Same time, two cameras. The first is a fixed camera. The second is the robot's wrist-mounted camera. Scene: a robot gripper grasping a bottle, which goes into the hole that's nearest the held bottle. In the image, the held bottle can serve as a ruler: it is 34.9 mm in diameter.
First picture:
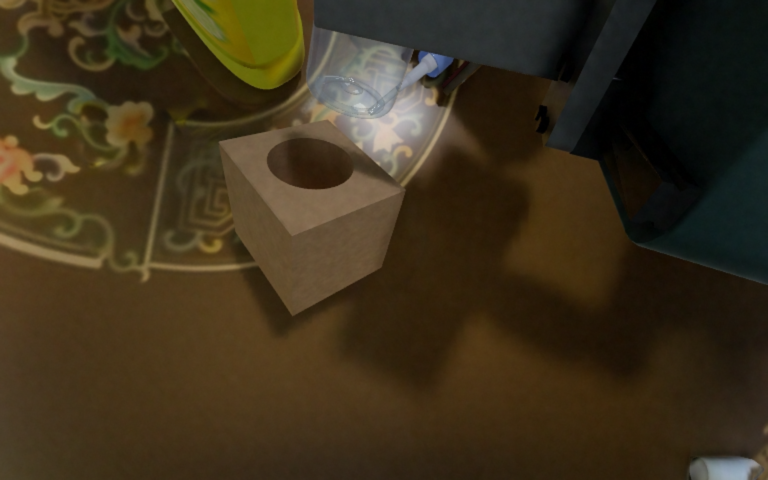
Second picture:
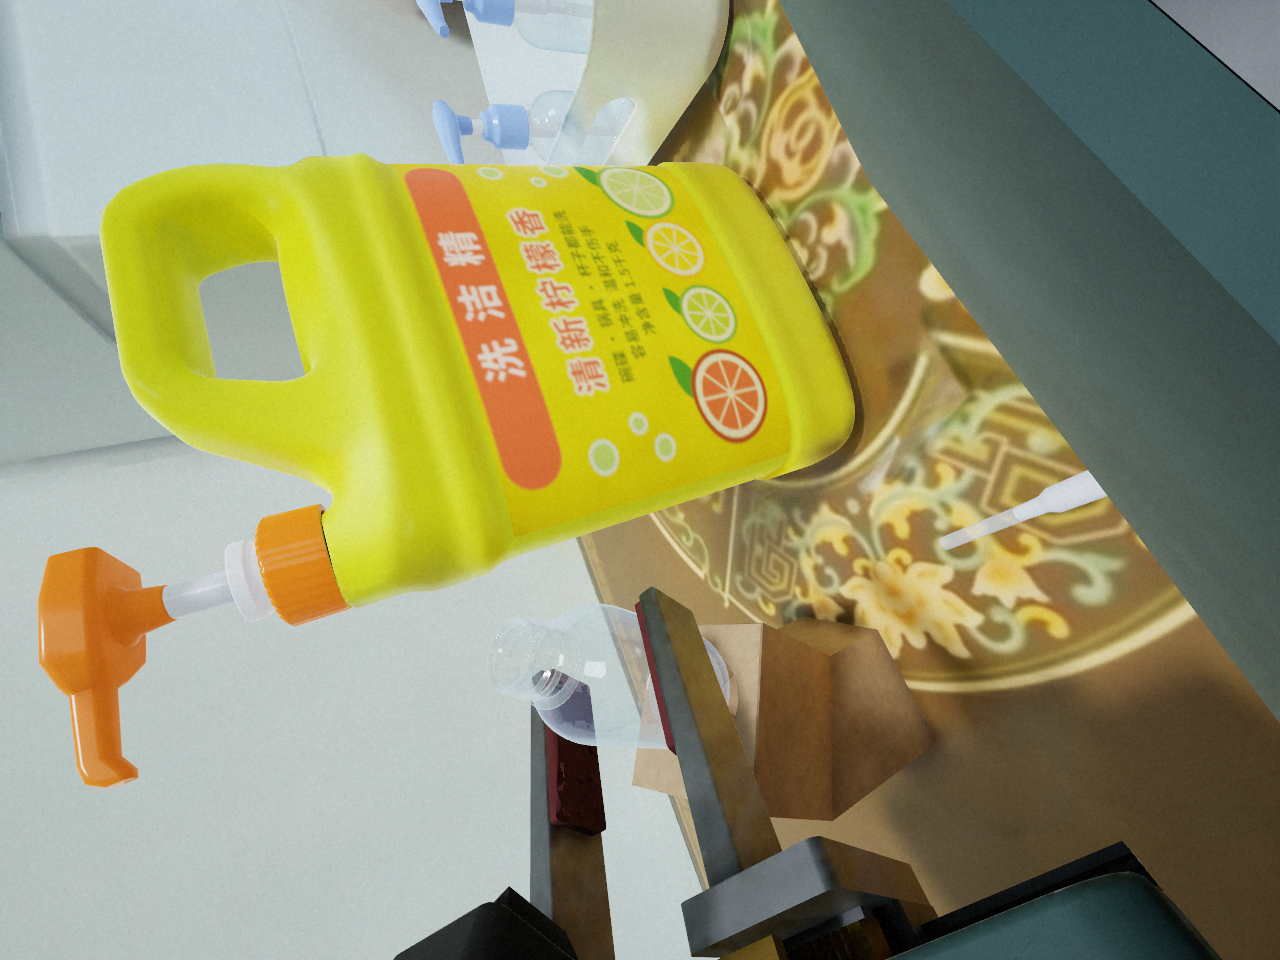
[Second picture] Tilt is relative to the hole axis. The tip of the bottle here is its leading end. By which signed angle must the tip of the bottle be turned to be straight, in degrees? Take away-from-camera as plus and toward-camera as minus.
-6°

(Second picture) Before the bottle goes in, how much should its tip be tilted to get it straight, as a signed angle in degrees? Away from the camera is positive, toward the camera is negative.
-6°

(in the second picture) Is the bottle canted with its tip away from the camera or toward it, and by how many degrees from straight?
Tip away from the camera, 6°

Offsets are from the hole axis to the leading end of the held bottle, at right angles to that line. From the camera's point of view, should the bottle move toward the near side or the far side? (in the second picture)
Toward the far side.

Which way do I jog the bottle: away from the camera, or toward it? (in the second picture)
away

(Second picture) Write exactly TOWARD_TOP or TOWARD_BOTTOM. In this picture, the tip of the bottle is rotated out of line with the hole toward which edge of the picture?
TOWARD_TOP

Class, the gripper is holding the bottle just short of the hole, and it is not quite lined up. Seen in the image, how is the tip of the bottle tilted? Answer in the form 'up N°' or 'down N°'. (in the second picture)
up 3°

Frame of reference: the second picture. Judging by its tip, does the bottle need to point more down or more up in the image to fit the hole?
down
